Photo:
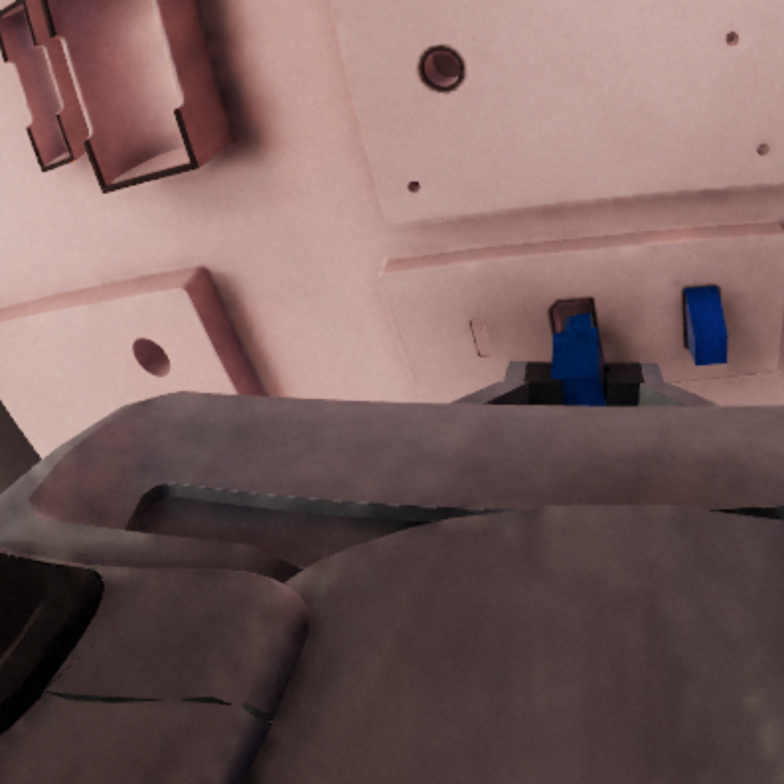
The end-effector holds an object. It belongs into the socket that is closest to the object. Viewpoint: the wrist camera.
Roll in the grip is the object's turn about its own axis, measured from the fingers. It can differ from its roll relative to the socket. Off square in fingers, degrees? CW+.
-11°
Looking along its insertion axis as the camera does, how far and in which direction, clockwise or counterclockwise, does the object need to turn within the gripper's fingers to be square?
It needs to turn 11° clockwise in the fingers.
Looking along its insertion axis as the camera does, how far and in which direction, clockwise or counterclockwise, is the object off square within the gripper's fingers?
It's 11° counterclockwise off square in the fingers.
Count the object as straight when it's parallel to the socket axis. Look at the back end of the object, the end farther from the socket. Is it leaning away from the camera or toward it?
Away
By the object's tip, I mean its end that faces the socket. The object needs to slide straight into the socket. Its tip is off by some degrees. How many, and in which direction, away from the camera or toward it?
6 degrees, toward the camera.
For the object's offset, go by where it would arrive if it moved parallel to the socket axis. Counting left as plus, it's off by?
-2.2 mm
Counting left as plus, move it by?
2.2 mm
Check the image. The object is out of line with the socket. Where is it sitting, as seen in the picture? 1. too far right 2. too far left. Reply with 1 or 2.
1
